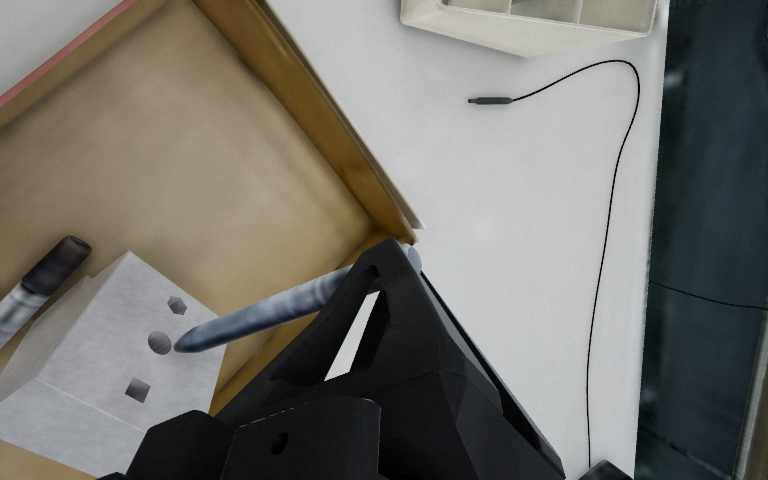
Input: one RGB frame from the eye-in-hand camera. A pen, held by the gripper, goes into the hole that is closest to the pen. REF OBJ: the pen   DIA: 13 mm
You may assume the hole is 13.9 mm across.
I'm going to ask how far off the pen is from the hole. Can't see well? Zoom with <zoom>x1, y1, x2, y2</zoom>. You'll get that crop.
<zoom>110, 260, 250, 400</zoom>
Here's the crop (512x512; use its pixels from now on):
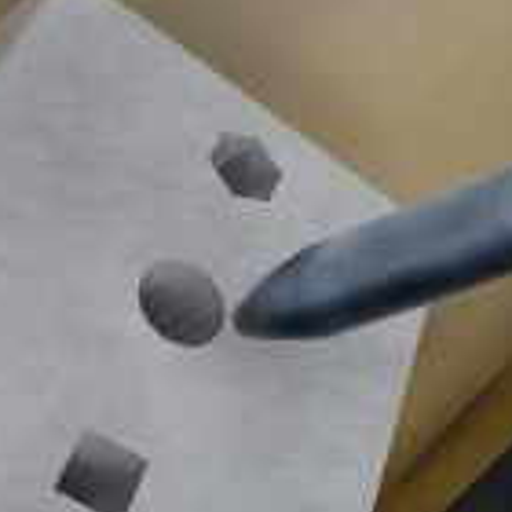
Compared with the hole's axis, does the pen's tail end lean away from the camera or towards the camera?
Towards
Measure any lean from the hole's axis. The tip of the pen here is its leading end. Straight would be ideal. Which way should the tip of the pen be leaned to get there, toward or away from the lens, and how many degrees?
Toward the lens, 18°
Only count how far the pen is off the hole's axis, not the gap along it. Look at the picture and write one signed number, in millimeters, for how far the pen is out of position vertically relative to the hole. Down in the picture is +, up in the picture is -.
+7 mm
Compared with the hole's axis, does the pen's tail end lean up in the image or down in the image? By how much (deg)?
8° down
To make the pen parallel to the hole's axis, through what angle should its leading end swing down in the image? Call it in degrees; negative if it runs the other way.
8
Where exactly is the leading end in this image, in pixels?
x=253, y=316
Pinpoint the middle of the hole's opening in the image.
x=183, y=302
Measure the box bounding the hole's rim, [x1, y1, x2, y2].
[138, 259, 225, 347]
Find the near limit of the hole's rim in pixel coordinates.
x=149, y=324
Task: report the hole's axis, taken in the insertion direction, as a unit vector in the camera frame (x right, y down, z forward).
[-0.82, 0.53, 0.21]
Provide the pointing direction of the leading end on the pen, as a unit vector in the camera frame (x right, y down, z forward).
[-0.81, 0.34, 0.48]
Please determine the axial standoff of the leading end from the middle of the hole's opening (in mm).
9
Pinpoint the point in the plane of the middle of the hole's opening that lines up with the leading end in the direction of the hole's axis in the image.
x=209, y=345
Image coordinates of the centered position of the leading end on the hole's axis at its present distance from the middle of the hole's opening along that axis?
x=226, y=273
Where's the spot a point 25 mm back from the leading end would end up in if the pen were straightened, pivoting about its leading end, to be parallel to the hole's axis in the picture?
x=378, y=232
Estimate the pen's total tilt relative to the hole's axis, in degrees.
19
